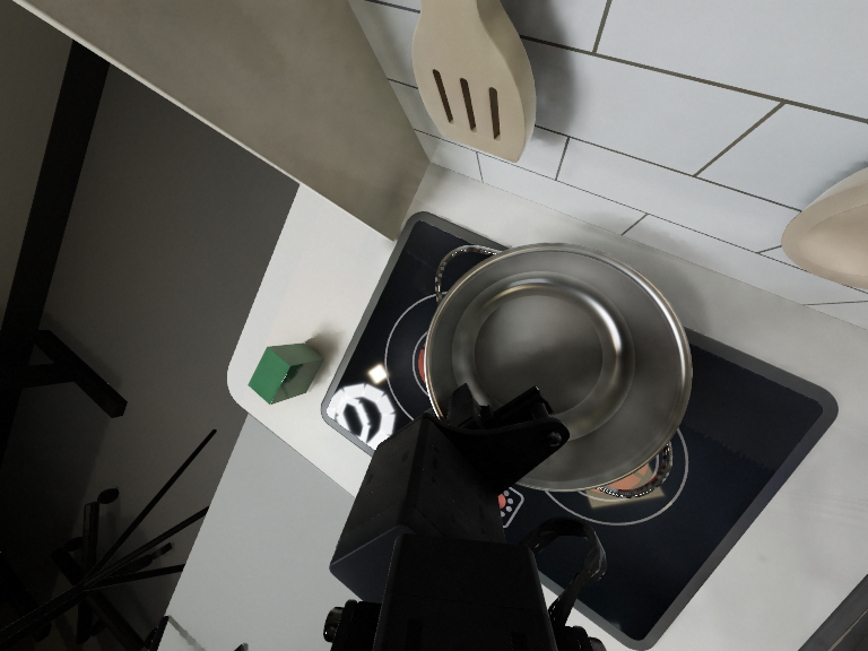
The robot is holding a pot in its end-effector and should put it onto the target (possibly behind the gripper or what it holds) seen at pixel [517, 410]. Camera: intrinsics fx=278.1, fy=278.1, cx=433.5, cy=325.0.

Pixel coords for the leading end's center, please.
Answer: [534, 355]
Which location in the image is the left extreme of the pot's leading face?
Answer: [463, 353]
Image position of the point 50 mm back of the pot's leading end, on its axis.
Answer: [540, 366]
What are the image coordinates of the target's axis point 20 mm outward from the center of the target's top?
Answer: [517, 420]
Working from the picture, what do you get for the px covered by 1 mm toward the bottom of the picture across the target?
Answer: 1.4
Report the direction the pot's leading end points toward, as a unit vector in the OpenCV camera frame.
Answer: [0.28, 0.00, 0.96]
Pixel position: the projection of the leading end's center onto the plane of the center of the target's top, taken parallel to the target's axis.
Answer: [534, 355]
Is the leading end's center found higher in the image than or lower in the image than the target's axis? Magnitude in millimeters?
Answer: higher, 38.8 mm
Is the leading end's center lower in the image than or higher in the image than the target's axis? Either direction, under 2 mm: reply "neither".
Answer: higher
